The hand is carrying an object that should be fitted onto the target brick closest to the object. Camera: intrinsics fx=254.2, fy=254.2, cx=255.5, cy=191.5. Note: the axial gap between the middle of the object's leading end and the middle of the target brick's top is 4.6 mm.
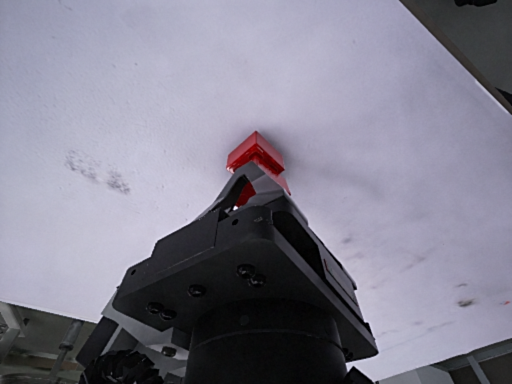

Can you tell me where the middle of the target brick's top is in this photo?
(255,170)
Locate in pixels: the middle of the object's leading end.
(256,182)
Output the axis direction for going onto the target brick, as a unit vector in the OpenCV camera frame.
[0.00, -0.63, 0.78]
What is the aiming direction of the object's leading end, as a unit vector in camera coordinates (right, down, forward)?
[-0.10, -0.58, 0.81]
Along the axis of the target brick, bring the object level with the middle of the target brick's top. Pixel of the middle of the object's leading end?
(256,178)
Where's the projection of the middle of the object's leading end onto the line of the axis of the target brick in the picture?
(255,174)
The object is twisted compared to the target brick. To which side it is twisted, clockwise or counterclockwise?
Counterclockwise
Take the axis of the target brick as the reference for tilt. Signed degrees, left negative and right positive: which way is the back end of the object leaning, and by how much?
+5.5°
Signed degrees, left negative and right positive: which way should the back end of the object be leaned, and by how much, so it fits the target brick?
-5.5°
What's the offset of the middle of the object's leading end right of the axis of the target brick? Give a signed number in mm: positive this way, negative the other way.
1
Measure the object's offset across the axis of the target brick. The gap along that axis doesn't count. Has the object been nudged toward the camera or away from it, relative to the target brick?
Away from it
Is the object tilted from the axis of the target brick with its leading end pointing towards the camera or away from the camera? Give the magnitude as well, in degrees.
3.4 deg away
